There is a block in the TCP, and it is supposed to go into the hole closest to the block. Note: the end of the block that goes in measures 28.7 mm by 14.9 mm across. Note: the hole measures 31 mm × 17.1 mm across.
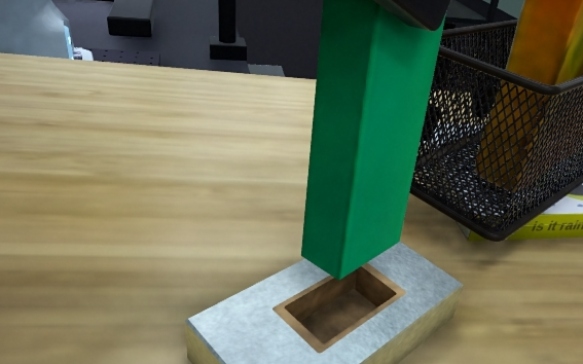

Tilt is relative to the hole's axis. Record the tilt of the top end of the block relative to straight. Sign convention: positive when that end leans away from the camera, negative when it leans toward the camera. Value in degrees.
4°
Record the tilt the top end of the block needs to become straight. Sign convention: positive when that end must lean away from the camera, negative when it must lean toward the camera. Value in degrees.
-4°
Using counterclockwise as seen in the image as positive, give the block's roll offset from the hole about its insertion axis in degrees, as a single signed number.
4
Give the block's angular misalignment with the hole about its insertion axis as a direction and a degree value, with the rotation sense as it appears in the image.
anticlockwise 4 deg
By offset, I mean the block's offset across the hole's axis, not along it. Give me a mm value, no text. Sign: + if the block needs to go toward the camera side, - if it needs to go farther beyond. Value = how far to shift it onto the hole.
8
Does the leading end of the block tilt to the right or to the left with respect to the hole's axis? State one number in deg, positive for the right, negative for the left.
+1
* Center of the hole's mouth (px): (342, 300)
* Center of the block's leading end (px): (352, 248)
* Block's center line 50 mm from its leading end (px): (377, 85)
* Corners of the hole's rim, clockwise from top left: (283, 307), (358, 263), (397, 293), (323, 344)
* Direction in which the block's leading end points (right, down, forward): [-0.13, 0.87, 0.48]
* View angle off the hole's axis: 45°
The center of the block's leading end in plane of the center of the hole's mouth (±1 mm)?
No
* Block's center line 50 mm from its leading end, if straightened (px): (379, 90)
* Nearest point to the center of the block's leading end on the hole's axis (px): (348, 267)
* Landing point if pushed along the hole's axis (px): (346, 281)
